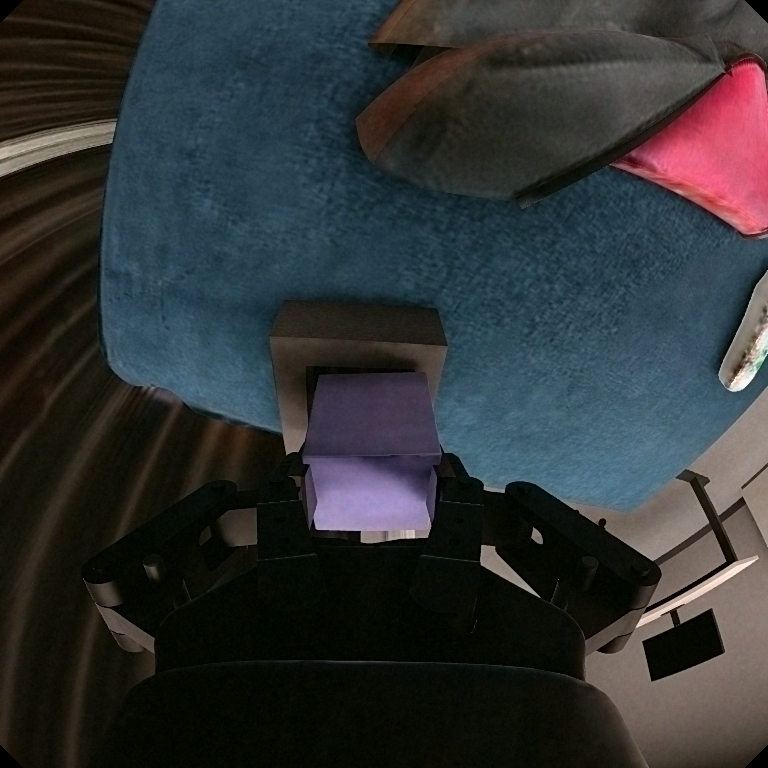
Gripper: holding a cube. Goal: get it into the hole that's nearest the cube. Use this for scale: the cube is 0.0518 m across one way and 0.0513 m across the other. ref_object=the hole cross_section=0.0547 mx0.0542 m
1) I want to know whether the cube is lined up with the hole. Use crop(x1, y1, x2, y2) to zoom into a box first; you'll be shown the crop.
crop(290, 320, 550, 580)
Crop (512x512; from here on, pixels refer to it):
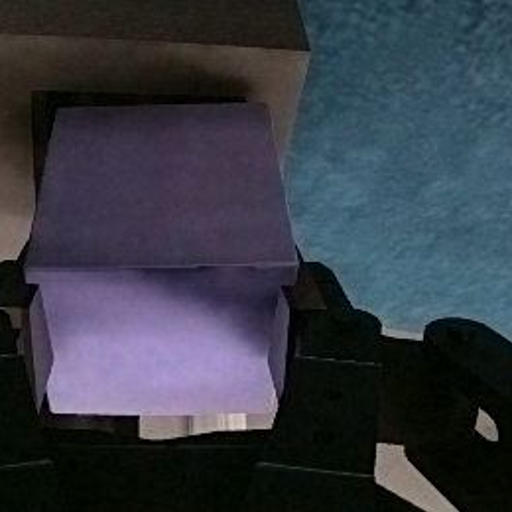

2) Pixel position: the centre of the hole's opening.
x=131, y=172

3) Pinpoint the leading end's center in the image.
x=161, y=185

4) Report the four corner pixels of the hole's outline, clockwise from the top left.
x=25, y=86, x=246, y=98, x=220, y=242, x=37, y=233

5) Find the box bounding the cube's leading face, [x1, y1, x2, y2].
[51, 101, 269, 254]

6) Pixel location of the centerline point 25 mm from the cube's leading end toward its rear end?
x=159, y=256

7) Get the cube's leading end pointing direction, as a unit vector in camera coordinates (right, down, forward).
[-0.01, -0.59, 0.81]

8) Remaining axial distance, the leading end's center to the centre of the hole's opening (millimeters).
8 mm

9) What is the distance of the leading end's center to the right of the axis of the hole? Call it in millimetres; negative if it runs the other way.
+8

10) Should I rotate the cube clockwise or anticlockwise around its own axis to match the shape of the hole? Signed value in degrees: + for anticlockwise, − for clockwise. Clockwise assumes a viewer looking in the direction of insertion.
-4

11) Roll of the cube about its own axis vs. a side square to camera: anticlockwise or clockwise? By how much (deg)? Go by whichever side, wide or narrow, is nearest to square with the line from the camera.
2° anticlockwise

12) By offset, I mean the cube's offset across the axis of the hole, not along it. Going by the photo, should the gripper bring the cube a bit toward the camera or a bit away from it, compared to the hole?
A bit away from the camera, 4 mm.

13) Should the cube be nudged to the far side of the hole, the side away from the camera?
Yes

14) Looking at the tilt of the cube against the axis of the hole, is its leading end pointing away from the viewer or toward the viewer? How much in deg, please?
5° away

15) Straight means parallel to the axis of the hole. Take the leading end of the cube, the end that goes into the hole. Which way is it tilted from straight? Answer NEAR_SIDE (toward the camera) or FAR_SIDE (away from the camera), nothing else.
FAR_SIDE
